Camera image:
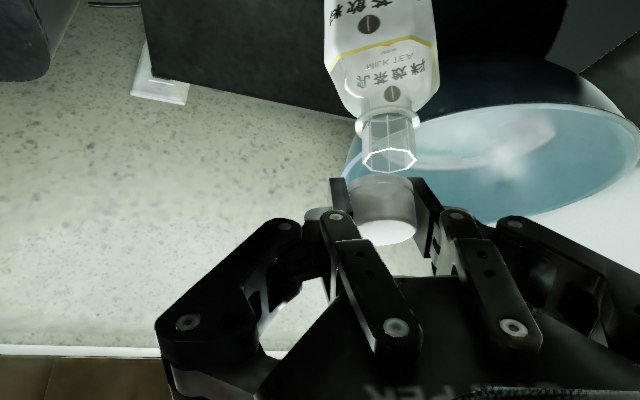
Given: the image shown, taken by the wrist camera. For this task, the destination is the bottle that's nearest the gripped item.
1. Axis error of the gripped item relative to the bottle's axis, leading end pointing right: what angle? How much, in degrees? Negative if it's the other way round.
-2.6
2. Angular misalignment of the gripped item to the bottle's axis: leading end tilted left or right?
Left
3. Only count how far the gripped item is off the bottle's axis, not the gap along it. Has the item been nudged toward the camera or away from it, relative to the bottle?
Toward it
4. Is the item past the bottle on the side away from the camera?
No
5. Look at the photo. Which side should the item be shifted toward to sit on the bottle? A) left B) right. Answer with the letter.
B
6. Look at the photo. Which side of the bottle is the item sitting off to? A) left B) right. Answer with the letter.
A
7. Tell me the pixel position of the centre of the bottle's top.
[389, 161]
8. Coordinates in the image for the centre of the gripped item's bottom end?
[377, 189]
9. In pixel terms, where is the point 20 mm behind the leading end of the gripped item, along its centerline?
[381, 230]
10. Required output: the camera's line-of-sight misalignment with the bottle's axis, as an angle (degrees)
61.2°
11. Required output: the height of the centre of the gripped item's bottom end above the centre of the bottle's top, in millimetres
18.5 mm
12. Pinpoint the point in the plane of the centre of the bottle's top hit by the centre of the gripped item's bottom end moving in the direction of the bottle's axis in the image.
[376, 155]
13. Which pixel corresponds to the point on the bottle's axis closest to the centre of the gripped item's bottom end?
[391, 195]
